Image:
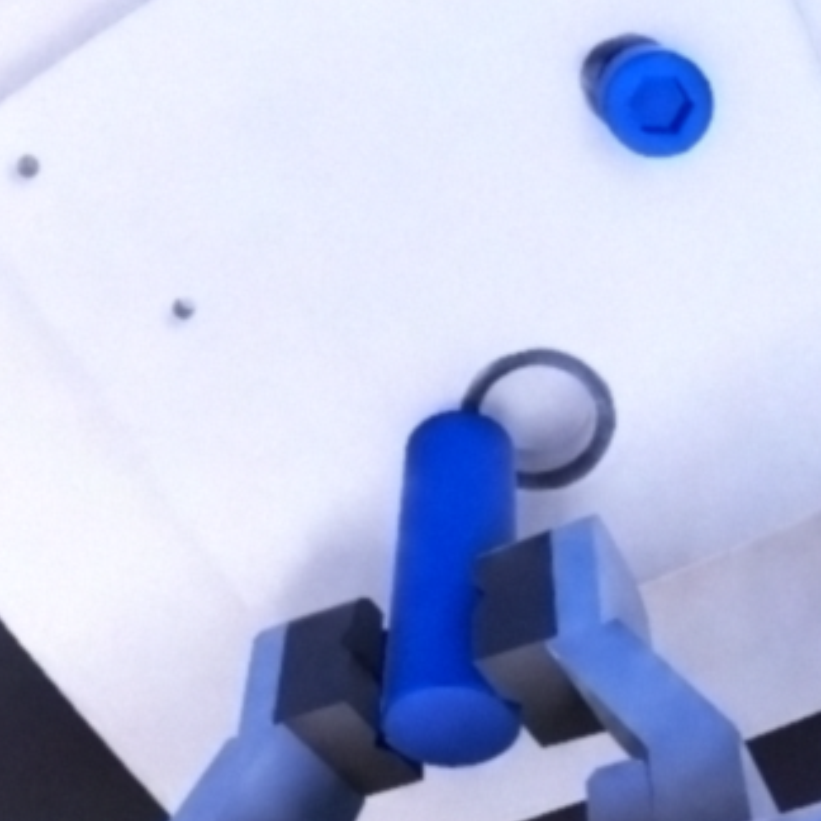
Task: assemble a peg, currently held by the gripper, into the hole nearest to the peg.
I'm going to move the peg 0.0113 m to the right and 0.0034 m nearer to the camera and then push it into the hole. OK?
Not yet. Tilt the peg's tail end 11 degrees nearer to the camera, pivoting on its leading end. Then make that move, and push it straight in.
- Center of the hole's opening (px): (537, 421)
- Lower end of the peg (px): (460, 452)
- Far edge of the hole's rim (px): (539, 474)
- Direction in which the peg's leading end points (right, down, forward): [0.07, -0.69, 0.72]
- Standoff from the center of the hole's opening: 0.0019 m
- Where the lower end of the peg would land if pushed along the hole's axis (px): (460, 446)
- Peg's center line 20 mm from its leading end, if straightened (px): (459, 523)
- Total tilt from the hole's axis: 11 degrees
